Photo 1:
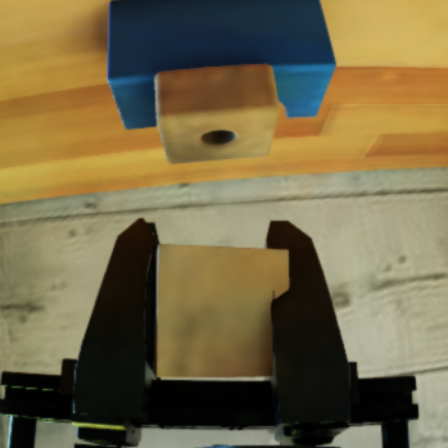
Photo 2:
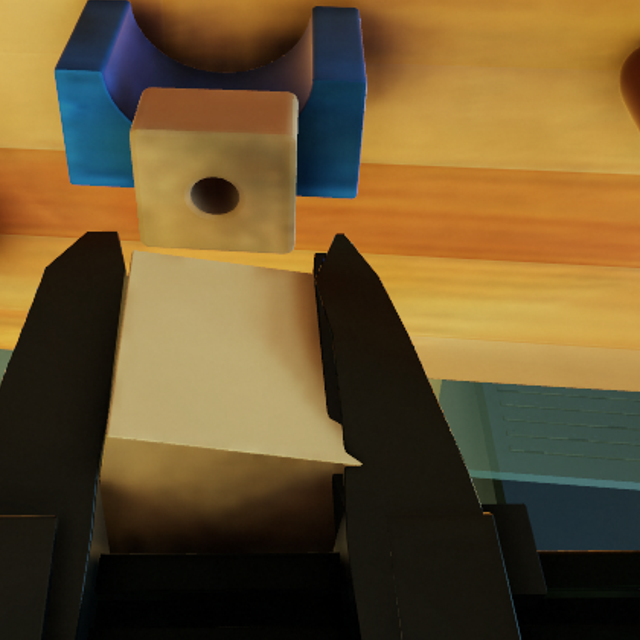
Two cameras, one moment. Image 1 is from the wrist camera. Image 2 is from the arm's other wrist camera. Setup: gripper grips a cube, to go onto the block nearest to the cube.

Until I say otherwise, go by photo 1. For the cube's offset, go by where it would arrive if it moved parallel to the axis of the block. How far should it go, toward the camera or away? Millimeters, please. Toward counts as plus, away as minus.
+1.6 mm
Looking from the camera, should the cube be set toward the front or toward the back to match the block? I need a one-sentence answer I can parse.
It should be set toward the front.
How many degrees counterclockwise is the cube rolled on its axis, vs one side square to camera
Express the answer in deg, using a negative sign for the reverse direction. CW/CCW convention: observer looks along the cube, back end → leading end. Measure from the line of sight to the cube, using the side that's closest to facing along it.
-10
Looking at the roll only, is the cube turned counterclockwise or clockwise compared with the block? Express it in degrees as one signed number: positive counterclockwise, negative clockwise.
-11
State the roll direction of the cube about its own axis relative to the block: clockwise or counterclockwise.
Clockwise
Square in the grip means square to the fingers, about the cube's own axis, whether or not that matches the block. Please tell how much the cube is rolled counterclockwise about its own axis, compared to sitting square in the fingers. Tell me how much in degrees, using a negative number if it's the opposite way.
-11
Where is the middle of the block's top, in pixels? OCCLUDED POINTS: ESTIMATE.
(218, 140)
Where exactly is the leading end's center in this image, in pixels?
(213, 257)
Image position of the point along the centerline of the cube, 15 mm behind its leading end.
(213, 317)
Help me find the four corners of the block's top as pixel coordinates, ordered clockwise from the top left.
(155, 119), (281, 109), (270, 158), (167, 166)
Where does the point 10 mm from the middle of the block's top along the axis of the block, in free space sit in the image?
(222, 174)
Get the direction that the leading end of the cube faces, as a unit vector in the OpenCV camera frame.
[0.01, -0.99, 0.17]
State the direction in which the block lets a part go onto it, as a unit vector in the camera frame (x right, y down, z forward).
[-0.09, -0.97, 0.21]
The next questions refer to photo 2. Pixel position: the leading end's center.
(218, 332)
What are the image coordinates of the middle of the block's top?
(213, 196)
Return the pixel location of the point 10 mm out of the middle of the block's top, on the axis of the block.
(207, 236)
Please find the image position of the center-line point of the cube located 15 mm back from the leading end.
(218, 423)
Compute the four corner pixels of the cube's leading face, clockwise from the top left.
(132, 249), (336, 275), (295, 406), (111, 384)
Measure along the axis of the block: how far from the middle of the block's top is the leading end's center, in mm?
31.2 mm
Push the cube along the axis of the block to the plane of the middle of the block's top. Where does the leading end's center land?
(235, 190)
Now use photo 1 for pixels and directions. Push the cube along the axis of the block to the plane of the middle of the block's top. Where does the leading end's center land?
(203, 144)
